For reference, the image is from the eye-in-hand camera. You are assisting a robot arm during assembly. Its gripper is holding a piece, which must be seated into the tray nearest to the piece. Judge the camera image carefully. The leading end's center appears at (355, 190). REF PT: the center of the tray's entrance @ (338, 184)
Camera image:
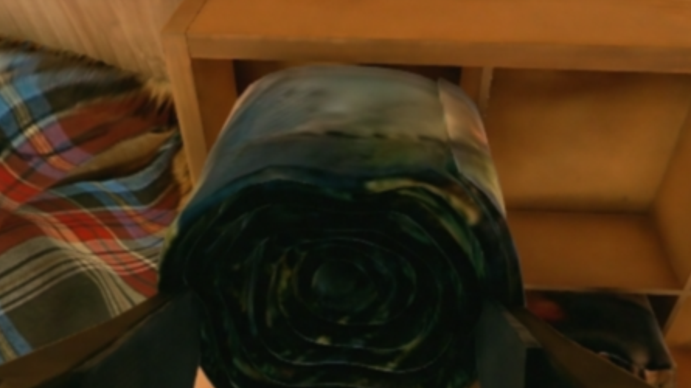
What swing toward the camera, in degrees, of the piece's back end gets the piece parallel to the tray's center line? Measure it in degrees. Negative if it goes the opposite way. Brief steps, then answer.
If it were straight, the piece would be seen about 36° from end-on
It's seen about 31° from end-on
Its back end leans 36 - 31 = 5° toward the camera, so its leading end points away from the camera
Final answer: -5

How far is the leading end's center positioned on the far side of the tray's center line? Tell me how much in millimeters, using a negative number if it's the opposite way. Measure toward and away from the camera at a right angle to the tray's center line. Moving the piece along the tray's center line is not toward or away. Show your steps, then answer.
Leading end at (355, 190), tray at (338, 184)
Gap along the axis ≈ 4.4 mm
Pushed straight in, it lands at (356, 182)
Its miss has a component of 4.3 px toward the camera
Scale that way ≈ 2.6 px/mm
Offset = 4.3 / 2.6 = 1.7 mm
Final answer: -1.7

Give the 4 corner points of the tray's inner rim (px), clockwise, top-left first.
(189, 55), (485, 65), (451, 281), (229, 272)

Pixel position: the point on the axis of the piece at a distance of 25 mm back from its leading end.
(351, 236)

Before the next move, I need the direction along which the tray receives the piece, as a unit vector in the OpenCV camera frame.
[0.04, -0.68, 0.73]

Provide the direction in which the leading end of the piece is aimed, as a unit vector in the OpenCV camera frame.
[0.04, -0.62, 0.78]

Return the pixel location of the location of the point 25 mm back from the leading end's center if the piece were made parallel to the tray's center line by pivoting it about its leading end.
(351, 242)
